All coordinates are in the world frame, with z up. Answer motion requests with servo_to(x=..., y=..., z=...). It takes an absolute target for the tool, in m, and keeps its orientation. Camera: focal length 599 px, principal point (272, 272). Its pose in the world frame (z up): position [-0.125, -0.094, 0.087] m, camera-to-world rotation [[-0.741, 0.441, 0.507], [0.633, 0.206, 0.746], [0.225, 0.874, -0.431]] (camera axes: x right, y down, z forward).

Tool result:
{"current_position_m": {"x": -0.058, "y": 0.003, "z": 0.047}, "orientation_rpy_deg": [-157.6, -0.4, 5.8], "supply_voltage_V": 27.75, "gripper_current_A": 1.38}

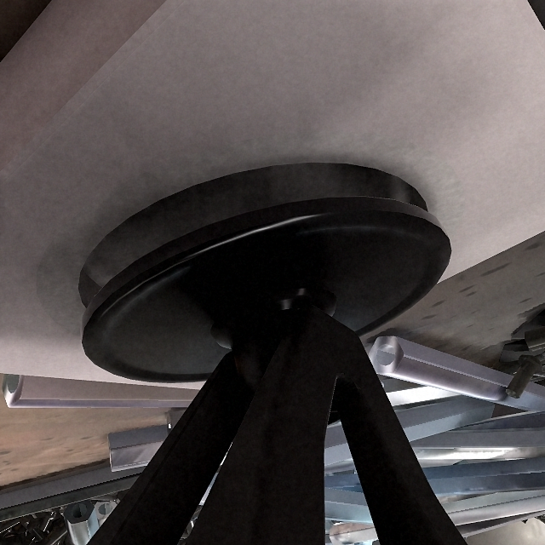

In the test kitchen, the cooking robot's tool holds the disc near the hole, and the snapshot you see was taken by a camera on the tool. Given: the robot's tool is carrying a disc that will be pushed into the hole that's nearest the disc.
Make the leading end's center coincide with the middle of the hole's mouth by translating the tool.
servo_to(x=-0.055, y=0.006, z=0.038)
